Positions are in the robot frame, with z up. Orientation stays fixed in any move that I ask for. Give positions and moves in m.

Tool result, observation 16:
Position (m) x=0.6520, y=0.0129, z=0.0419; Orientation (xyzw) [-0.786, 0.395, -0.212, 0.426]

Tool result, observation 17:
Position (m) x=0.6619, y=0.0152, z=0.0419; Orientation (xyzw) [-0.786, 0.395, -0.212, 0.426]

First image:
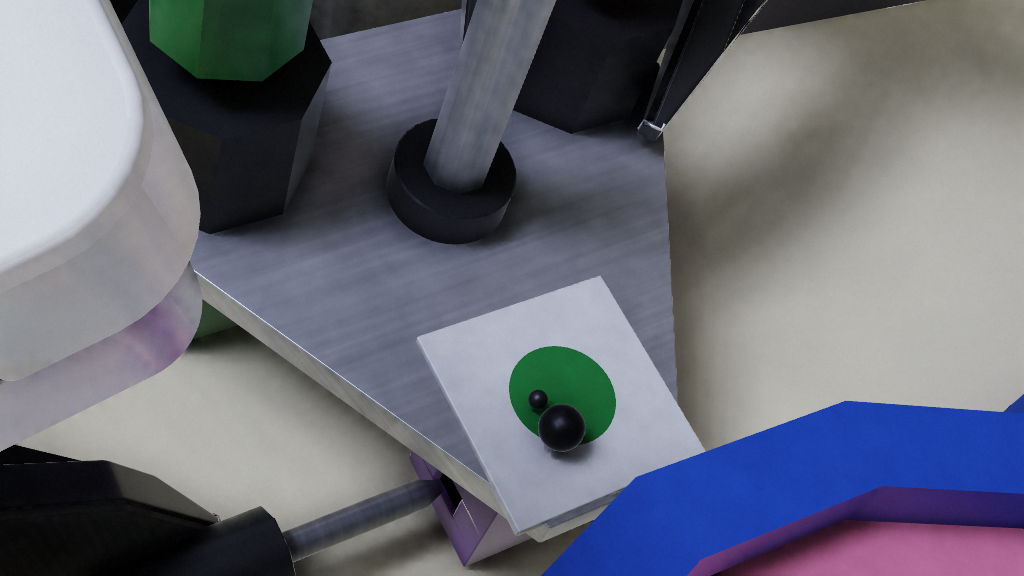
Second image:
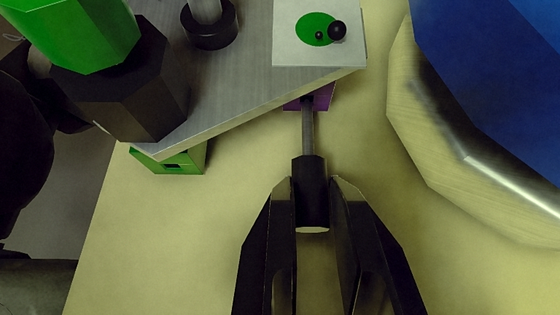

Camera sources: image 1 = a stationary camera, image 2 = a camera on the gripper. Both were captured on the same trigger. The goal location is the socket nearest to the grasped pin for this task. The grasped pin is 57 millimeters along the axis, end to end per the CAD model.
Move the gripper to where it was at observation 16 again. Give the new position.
x=0.6520, y=0.0129, z=0.0419
